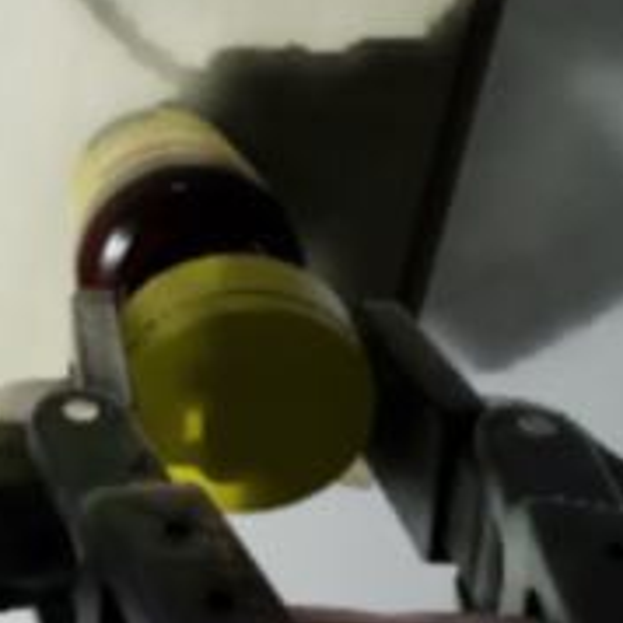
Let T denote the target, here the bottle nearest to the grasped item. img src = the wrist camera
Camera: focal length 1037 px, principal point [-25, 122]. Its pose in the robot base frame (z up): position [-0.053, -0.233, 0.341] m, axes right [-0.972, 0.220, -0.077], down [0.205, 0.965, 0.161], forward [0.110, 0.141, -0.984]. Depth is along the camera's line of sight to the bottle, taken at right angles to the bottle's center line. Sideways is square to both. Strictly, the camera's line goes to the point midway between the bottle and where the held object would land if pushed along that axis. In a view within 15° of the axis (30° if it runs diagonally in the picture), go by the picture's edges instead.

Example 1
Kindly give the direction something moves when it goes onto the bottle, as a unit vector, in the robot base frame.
[0.00, 0.00, -1.00]
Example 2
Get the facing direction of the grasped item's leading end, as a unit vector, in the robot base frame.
[-0.04, -0.26, -0.97]
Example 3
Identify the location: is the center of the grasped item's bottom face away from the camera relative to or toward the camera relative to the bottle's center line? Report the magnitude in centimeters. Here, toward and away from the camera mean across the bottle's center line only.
Toward, 0.60 cm
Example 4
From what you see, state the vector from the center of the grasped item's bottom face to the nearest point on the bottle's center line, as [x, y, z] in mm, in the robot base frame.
[-0.6, 6.0, 0.0]
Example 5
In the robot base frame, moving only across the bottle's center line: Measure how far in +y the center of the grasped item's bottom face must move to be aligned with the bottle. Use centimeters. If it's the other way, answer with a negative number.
0.60
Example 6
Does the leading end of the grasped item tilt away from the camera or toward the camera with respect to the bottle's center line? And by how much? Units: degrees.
Toward, 14°
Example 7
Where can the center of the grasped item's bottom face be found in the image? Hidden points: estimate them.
[227, 359]
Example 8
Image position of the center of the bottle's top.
[203, 308]
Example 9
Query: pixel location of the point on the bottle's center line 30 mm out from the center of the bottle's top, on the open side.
[228, 367]
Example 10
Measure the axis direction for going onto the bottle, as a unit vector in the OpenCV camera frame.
[0.08, -0.16, 0.98]
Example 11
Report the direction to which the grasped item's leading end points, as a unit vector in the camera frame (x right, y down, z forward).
[0.05, -0.41, 0.91]
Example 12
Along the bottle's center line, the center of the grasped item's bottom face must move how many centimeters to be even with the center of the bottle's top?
4.04 cm
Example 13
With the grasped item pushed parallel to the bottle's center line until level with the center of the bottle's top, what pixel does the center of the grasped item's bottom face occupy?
[195, 281]
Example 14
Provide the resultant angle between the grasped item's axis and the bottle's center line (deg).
15°
